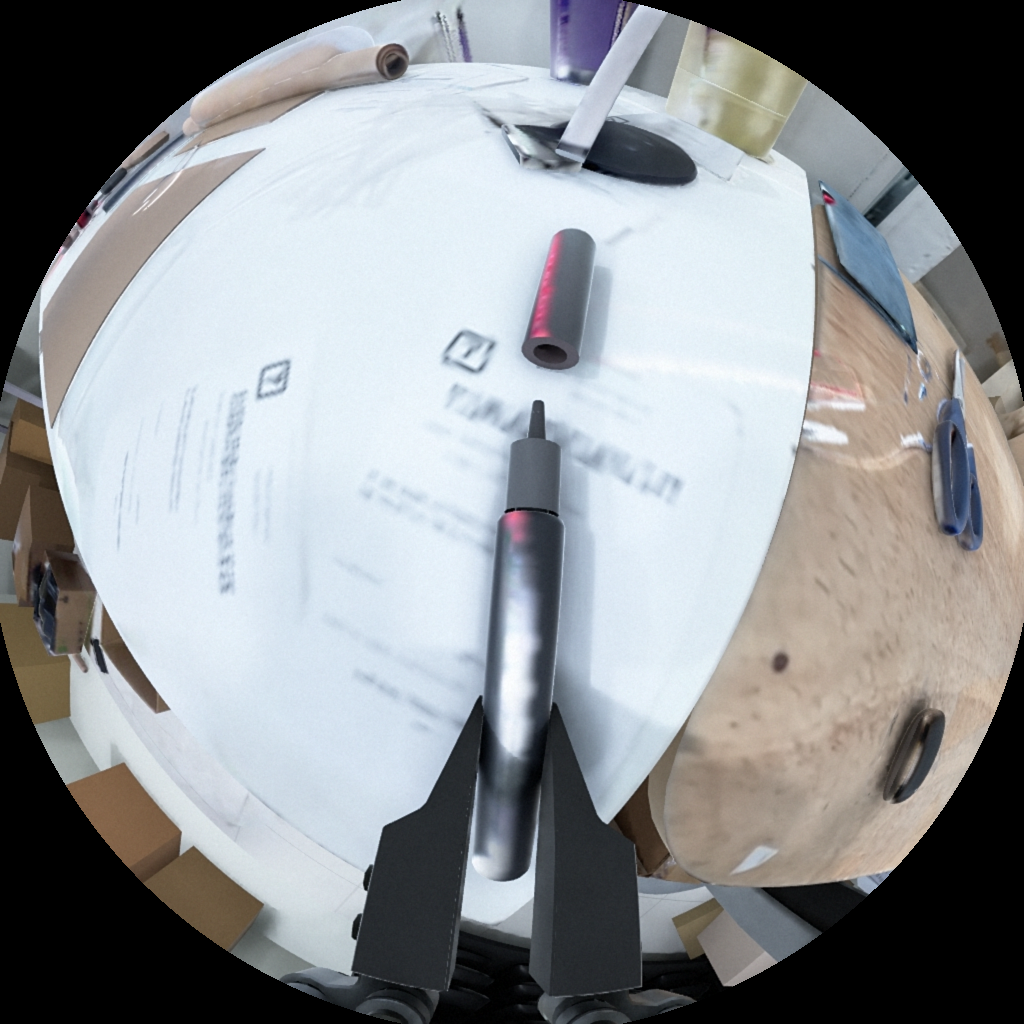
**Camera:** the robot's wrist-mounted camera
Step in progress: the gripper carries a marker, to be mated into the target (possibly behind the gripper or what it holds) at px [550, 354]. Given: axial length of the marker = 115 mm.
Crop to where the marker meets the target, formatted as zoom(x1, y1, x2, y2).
zoom(420, 270, 690, 540)
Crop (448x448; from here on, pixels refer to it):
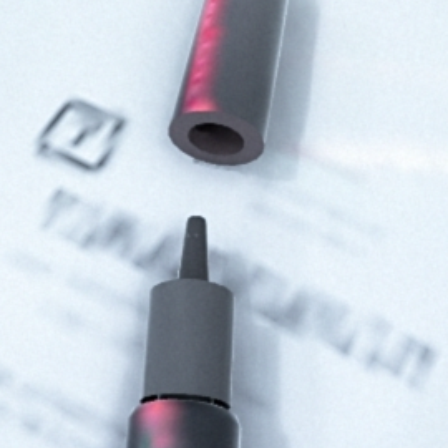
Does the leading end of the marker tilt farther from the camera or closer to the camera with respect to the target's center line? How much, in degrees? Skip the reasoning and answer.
Farther, 6 degrees
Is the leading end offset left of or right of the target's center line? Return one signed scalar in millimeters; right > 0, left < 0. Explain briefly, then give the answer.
Leading end at [196, 219], target at [216, 139]
Gap along the axis ≈ 15.6 mm
Pushed straight in, it lands at [215, 132]
Its miss has a component of 1.8 px left
Scale that way ≈ 6.47 px/mm
Offset = 1.8 / 6.47 = 0.3 mm
So: -0.3
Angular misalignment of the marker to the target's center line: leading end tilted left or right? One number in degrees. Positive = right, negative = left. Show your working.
Leading end at [196, 219]
20 mm back along its center line: [188, 350]
If it were straight, that would be at [167, 351]
The difference has a component of 20.2 px right
At about 7.53 px/mm, that's 20.2 / 7.53 = 2.7 mm
Its back end leans asin(2.7 / 20) = 8° that way, so its leading end points left
So: -8
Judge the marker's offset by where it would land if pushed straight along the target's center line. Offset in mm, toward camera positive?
2.1 mm
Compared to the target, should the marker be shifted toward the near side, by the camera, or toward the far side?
Toward the far side, 2.1 mm.
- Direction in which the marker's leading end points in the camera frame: [0.08, -0.97, 0.23]
